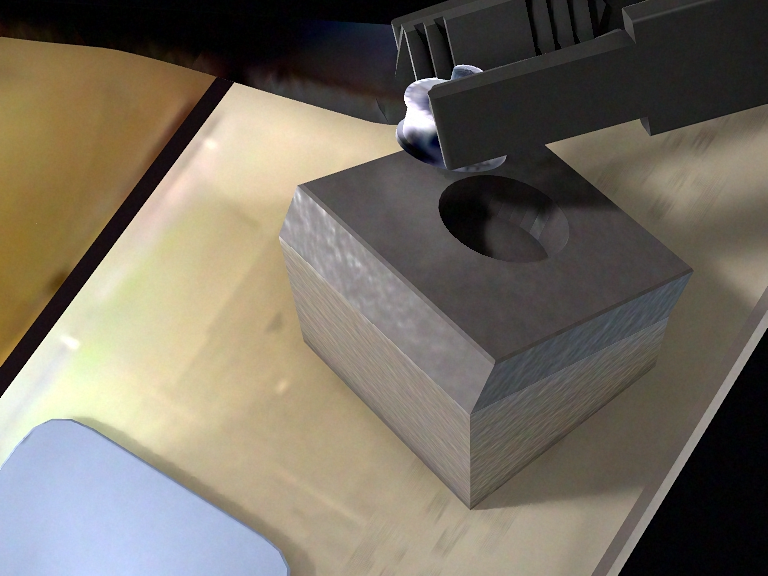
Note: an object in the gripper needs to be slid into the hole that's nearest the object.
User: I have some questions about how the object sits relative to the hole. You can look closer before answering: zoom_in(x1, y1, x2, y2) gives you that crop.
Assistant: zoom_in(310, 0, 740, 430)
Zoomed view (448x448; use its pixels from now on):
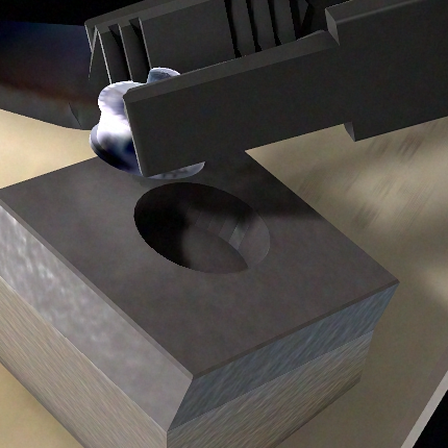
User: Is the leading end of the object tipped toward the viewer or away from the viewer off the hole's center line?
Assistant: Toward
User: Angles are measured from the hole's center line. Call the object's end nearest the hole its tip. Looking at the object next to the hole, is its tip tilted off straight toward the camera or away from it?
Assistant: Its tip is tilted off toward the camera.
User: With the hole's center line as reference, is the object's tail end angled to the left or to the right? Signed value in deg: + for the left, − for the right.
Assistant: 5
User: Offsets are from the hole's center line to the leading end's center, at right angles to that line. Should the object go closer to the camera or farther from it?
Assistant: Closer
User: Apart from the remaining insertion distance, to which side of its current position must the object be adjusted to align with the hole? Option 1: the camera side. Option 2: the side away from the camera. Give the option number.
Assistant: 1
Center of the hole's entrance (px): (202, 226)
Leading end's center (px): (147, 150)
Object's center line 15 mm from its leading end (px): (169, 78)
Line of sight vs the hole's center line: 57°
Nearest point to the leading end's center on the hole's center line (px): (214, 200)
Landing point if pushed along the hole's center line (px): (135, 176)
